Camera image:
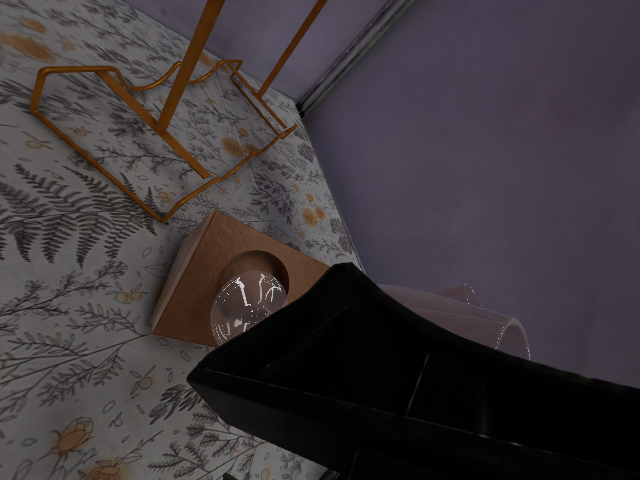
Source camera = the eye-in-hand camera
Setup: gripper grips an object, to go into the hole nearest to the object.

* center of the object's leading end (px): (252, 311)
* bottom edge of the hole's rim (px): (255, 324)
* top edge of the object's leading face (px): (250, 270)
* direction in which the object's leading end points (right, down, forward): [-0.65, 0.04, 0.76]
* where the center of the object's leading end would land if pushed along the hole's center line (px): (243, 304)
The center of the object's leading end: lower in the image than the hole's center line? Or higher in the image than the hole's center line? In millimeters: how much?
lower, 14.2 mm
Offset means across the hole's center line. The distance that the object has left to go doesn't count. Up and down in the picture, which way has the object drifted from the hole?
Down
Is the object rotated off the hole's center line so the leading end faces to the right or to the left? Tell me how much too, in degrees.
left, 8°
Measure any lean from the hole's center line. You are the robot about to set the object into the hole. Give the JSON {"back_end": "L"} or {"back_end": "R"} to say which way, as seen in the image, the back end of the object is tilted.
{"back_end": "R"}
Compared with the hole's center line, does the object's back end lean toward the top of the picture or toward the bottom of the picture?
up
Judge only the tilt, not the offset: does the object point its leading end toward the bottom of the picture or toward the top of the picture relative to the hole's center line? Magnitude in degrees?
down, 4°
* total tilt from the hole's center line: 9°
